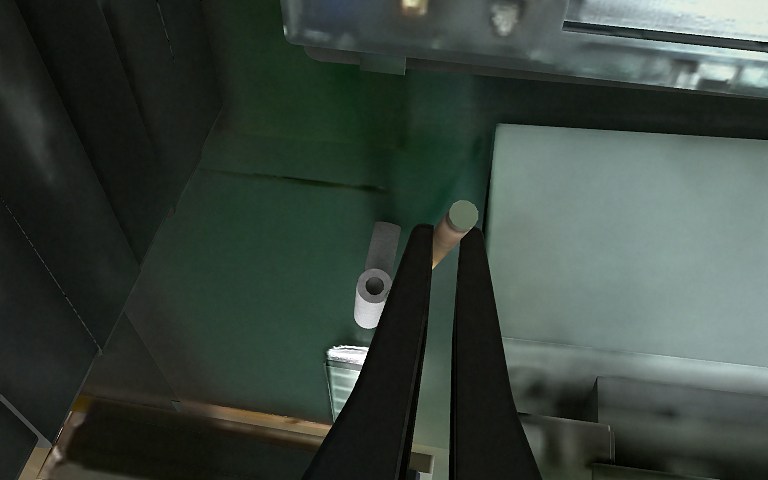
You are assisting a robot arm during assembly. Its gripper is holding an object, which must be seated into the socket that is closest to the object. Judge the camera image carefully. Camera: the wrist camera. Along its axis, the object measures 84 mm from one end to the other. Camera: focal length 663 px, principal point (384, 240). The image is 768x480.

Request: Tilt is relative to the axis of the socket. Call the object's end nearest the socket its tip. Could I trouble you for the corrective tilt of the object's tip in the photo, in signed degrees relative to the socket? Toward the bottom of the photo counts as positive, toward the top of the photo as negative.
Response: +2°
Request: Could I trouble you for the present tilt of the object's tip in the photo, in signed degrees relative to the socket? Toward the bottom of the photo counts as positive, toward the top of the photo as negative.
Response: -2°
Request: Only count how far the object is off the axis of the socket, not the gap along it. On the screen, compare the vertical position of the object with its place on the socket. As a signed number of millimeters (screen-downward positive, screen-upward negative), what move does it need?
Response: -7 mm
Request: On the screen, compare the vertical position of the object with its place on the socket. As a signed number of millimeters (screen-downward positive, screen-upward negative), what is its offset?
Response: +7 mm
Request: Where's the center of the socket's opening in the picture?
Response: (374, 285)
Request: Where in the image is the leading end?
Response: (391, 299)
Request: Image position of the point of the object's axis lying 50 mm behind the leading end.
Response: (424, 261)
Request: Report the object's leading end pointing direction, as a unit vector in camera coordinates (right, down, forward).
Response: [-0.12, 0.25, 0.96]
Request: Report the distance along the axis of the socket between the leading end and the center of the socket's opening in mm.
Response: Unclear from nearly end-on: roughly 0 to 17 mm. A look from the side would help.
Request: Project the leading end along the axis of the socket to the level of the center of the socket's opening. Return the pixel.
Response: (388, 307)
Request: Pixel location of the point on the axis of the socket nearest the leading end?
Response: (376, 276)
